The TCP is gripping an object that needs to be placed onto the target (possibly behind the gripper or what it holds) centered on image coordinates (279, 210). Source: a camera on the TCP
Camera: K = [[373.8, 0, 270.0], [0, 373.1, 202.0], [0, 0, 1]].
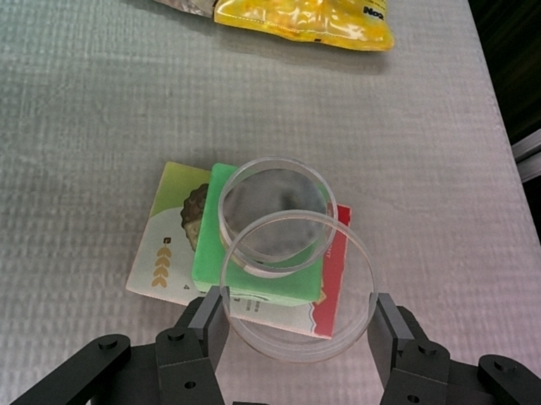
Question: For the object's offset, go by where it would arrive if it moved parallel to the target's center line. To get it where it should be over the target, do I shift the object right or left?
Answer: left
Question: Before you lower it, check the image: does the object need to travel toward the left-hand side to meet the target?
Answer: Yes
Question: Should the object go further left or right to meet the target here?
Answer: left
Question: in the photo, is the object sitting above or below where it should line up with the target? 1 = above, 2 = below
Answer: 2
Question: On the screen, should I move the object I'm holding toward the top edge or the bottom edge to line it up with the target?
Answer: top
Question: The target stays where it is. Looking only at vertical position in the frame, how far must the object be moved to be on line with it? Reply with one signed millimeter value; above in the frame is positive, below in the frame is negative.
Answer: +35.7 mm
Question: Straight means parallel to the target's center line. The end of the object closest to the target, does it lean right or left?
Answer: It leans right.
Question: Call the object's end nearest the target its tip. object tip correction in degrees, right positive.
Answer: -10
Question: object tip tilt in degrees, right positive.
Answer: 10
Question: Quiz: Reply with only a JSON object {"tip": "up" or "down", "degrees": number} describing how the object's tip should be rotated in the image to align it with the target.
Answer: {"tip": "up", "degrees": 17}
